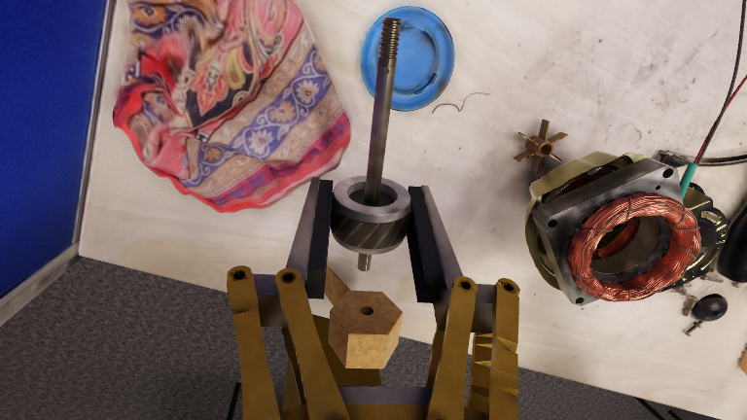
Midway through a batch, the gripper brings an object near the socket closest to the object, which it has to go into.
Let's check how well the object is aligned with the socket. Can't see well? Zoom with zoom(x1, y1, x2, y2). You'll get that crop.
zoom(290, 210, 420, 340)
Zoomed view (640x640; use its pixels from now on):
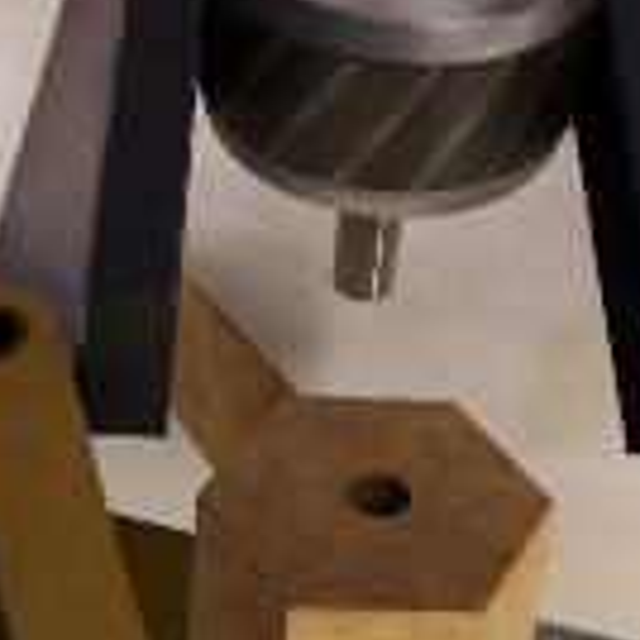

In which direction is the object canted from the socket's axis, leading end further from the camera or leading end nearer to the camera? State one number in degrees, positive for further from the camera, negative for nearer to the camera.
7

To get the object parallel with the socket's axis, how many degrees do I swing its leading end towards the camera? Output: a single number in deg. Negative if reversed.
7
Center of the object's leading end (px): (362, 284)
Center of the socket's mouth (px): (378, 495)
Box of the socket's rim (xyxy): [346, 473, 410, 517]
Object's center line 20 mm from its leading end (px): (377, 161)
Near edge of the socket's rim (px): (376, 517)

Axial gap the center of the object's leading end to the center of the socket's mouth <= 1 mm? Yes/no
No
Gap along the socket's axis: 35 mm
